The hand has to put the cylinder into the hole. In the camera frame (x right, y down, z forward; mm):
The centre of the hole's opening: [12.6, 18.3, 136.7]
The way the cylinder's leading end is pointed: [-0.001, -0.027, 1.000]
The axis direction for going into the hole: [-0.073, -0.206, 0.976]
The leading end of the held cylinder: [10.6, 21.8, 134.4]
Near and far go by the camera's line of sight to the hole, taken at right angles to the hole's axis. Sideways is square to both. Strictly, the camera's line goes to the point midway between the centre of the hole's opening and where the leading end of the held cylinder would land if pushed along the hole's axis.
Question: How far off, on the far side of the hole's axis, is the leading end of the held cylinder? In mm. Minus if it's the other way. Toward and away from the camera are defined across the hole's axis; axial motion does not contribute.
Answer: 1.7

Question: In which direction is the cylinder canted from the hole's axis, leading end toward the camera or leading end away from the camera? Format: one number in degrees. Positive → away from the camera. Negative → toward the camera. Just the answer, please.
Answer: 11

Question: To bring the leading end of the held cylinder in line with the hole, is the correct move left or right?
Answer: Right
